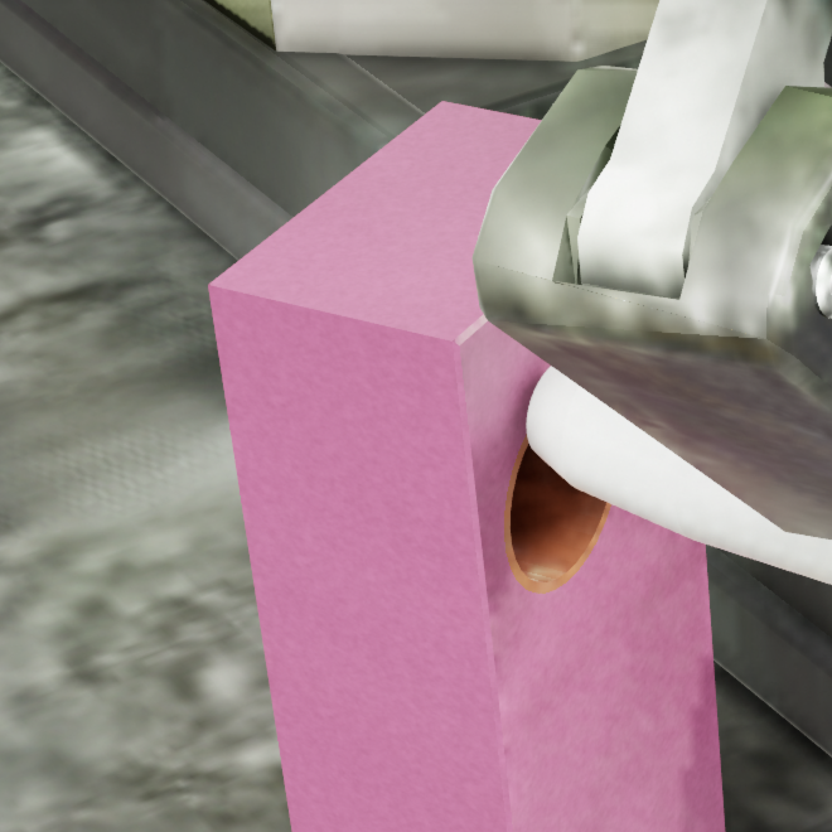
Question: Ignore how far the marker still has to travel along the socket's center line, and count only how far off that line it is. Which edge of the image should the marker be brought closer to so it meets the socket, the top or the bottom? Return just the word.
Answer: bottom

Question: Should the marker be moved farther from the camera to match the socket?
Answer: Yes

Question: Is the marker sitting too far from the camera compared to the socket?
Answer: No

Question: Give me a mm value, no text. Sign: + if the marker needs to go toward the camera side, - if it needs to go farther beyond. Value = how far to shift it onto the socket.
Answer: -9.3

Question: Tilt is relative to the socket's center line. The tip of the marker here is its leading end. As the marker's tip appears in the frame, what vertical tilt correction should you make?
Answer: Tip tilted down

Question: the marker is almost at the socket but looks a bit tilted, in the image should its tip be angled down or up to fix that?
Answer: its tip should be angled down.

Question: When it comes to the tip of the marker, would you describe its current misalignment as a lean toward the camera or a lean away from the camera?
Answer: Toward
